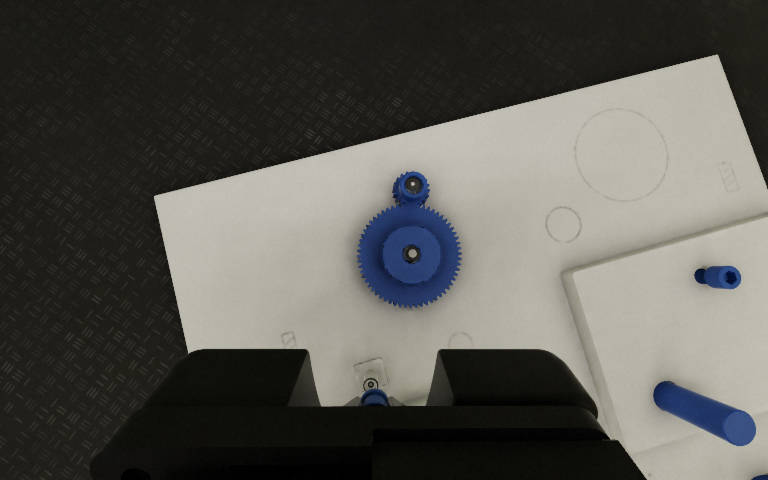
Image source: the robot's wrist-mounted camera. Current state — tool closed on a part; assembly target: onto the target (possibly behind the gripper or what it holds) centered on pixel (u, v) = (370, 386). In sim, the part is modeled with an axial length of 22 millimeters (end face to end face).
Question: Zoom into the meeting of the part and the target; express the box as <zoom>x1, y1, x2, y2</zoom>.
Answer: <zoom>320, 350, 420, 450</zoom>
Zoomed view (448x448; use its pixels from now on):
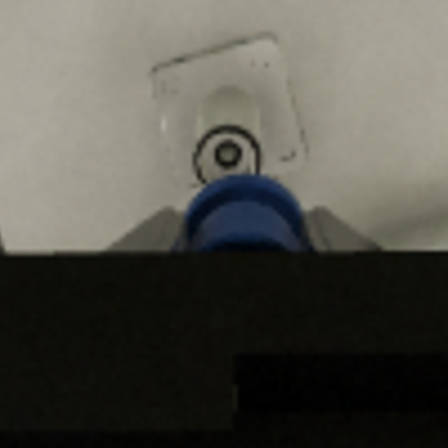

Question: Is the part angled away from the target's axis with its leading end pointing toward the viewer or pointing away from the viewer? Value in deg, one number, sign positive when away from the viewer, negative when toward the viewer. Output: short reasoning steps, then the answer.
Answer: If it were straight, the part would be seen about 23° from end-on
It's seen about 22° from end-on
Its back end leans 23 - 22 = 1° toward the viewer, so its leading end points away from the viewer
Answer: 1

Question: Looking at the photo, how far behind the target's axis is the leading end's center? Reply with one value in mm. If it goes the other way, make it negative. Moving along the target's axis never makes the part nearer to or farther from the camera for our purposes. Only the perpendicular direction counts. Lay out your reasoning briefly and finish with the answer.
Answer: Leading end at [243, 240], target at [227, 161]
Gap along the axis ≈ 17.0 mm
Pushed straight on, it lands at [243, 179]
Its miss has a component of 17.9 px away from the viewer
Scale that way ≈ 8.48 px/mm
Offset = 17.9 / 8.48 = 2.1 mm
Answer: 2.1
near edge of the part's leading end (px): [244, 170]
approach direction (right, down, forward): [-0.03, 0.08, 1.00]
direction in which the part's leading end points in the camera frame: [-0.03, 0.10, 0.99]
